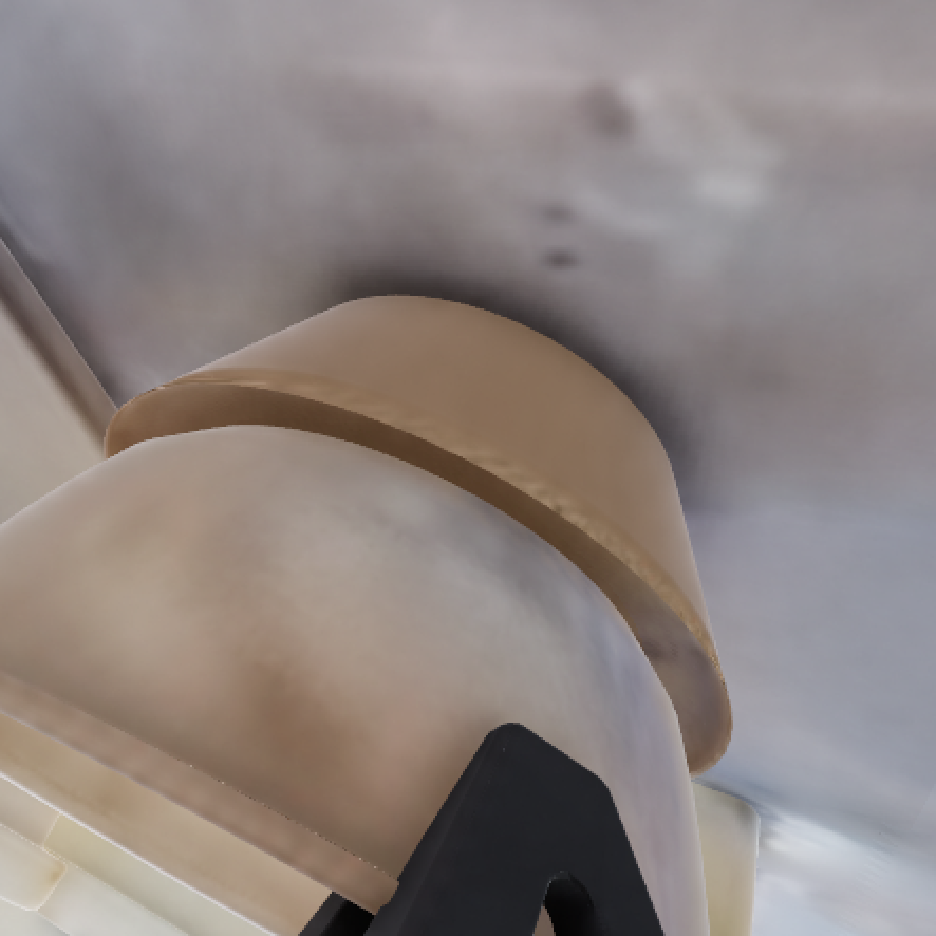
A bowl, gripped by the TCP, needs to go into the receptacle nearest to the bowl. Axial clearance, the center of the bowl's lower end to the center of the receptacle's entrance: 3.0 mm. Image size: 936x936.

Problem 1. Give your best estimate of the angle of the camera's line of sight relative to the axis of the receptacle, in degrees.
68°
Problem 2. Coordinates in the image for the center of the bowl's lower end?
(384, 596)
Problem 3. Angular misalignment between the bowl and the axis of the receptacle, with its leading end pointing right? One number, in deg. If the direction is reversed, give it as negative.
-1
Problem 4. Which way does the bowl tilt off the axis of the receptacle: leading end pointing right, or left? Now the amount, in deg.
left, 1°
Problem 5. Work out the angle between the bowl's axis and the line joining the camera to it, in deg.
67°
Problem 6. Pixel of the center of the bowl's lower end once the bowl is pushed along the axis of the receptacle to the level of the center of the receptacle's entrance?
(390, 584)
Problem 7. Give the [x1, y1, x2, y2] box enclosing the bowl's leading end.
[157, 420, 653, 731]
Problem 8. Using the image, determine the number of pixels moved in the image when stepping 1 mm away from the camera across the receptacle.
1.8
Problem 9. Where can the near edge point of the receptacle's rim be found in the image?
(467, 454)
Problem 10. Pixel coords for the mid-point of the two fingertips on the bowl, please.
(520, 764)
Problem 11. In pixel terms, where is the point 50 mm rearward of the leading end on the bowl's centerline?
(259, 854)
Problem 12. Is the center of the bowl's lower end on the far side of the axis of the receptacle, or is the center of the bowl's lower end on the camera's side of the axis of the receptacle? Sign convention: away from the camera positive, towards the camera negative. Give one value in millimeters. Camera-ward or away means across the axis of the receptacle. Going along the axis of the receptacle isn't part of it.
-13
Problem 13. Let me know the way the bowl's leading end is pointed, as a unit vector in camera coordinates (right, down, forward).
[0.43, -0.74, 0.52]
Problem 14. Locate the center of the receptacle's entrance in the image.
(385, 609)
